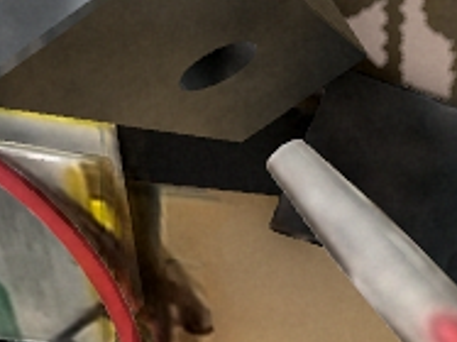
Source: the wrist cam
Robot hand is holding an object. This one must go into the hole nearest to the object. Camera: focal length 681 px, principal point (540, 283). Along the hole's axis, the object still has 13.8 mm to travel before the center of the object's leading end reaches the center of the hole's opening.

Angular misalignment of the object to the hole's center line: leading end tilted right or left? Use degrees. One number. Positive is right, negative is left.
-7
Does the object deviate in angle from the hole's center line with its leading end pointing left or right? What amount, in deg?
7° left
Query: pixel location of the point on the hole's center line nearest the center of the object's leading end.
(282, 156)
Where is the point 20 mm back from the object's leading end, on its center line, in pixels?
(386, 265)
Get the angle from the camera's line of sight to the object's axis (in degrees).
69
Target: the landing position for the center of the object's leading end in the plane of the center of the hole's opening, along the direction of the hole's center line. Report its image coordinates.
(221, 64)
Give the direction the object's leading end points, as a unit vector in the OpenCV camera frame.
[-0.67, -0.74, 0.00]
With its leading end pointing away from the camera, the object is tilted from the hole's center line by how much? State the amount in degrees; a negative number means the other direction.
9
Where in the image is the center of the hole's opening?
(218, 66)
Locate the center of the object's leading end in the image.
(285, 154)
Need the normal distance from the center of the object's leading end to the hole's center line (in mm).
0
